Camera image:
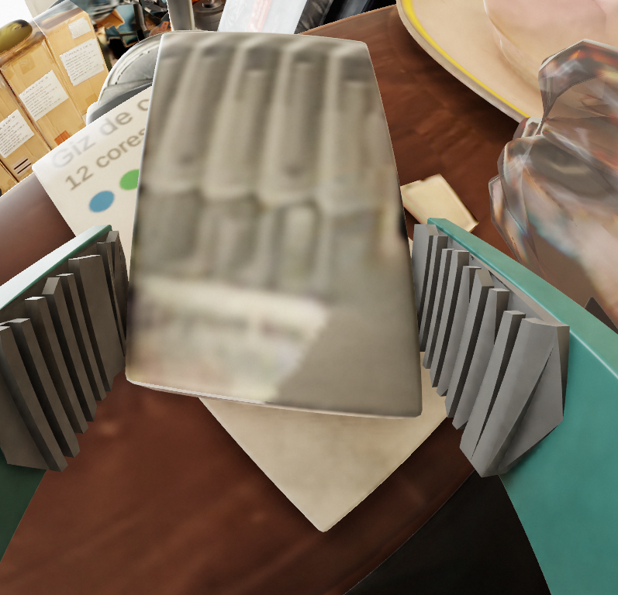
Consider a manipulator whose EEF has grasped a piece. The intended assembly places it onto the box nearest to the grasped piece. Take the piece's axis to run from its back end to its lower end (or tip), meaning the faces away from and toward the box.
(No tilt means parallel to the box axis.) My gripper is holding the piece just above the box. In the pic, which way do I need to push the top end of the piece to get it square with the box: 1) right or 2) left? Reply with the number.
1
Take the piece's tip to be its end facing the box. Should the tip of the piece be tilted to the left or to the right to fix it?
The tip should be tilted to the left.
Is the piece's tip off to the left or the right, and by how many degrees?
The right, 2°
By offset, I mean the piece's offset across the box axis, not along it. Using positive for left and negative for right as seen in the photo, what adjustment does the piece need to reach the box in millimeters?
+12.4 mm
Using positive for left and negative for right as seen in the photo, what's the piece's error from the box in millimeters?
-12.4 mm
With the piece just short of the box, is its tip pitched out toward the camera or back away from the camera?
Back away from the camera
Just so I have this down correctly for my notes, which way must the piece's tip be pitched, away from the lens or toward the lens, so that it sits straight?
Toward
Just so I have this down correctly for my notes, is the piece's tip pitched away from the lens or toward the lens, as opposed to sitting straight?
Away
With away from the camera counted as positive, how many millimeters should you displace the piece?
13.1 mm
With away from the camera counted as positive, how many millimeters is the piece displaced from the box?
-13.1 mm
